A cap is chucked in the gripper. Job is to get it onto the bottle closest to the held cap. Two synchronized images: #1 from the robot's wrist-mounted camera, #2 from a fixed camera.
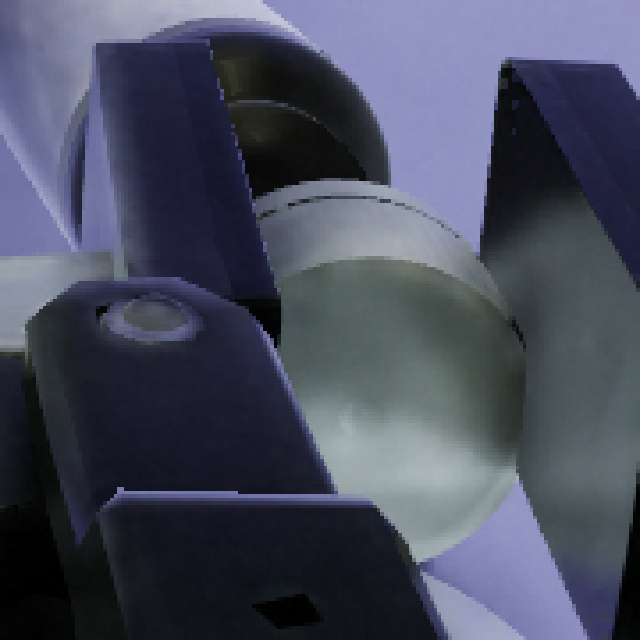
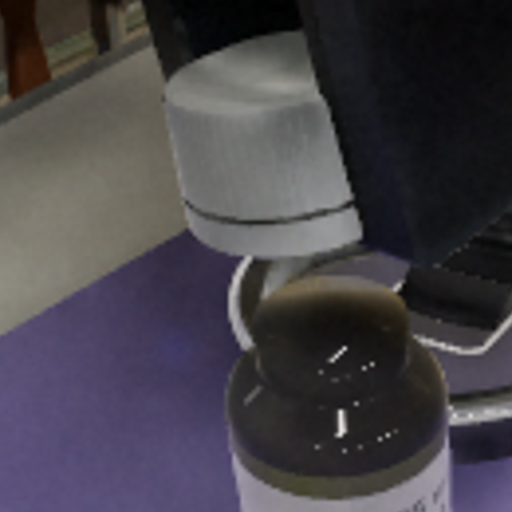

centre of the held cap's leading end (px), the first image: [328, 335]
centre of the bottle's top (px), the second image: [329, 316]
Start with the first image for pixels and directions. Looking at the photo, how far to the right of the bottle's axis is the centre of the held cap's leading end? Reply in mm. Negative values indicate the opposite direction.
0.8
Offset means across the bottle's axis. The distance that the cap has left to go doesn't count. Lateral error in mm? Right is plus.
0.8 mm
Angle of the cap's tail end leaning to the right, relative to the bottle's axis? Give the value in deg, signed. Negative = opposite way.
-6
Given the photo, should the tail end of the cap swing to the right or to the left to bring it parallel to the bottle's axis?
right
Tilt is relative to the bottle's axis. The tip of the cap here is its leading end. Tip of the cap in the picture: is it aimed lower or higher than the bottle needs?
higher
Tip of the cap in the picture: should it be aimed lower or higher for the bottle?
lower
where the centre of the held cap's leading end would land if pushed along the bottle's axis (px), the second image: [313, 332]
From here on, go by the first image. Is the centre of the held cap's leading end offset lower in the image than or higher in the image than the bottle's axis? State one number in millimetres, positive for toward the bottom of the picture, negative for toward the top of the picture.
3.1
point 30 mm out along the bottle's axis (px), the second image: [315, 34]
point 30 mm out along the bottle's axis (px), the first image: [387, 368]
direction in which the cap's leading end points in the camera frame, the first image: [0.01, -0.29, 0.96]
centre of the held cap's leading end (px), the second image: [302, 201]
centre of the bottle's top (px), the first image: [263, 227]
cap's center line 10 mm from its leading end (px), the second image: [284, 101]
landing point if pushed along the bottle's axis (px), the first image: [272, 269]
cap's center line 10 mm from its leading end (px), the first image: [355, 396]
